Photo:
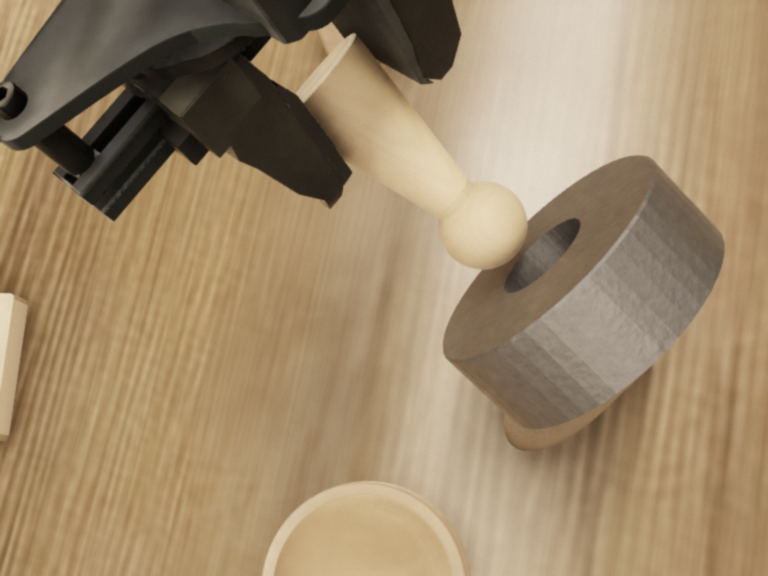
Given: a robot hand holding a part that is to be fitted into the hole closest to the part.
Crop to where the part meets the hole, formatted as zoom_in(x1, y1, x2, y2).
zoom_in(260, 0, 670, 410)
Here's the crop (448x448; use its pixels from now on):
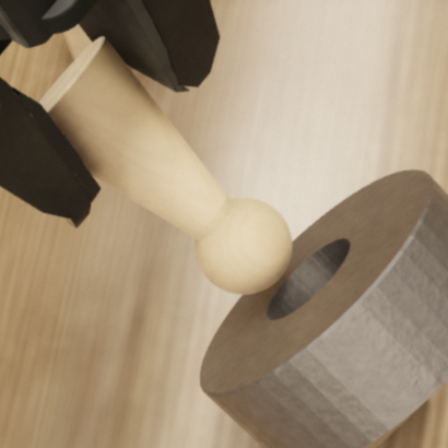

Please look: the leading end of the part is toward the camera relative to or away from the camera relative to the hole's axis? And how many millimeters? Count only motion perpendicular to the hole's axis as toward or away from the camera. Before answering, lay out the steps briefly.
Leading end at (277, 276), hole at (307, 279)
Gap along the axis ≈ 3.0 mm
Pushed straight in, it lands at (286, 285)
Its miss has a component of 9.8 px away from the camera
Scale that way ≈ 1.34 px/mm
Offset = 9.8 / 1.34 = 7.3 mm
Answer: away, 7.3 mm

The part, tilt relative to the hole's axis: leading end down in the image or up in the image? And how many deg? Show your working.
Leading end at (277, 276)
50 mm back along its center line: (101, 119)
If it were straight, that would be at (108, 108)
The difference has a component of 11.7 px down in the image
At about 5.02 px/mm, that's 11.7 / 5.02 = 2.3 mm
Its rear end leans asin(2.3 / 50) = 3° that way, so its leading end points up in the image
Answer: up, 3°

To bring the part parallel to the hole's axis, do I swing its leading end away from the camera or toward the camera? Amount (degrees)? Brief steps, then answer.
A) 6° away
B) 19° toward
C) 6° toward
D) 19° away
If it were straight, the part would be seen about 75° from end-on
It's seen about 69° from end-on
Its rear end leans 75 - 69 = 6° toward the camera, so its leading end points away from the camera
Answer: C

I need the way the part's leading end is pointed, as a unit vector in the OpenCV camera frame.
[0.74, 0.61, 0.29]

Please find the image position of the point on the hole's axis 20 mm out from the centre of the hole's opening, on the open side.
(240, 211)

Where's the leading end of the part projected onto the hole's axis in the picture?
(297, 269)
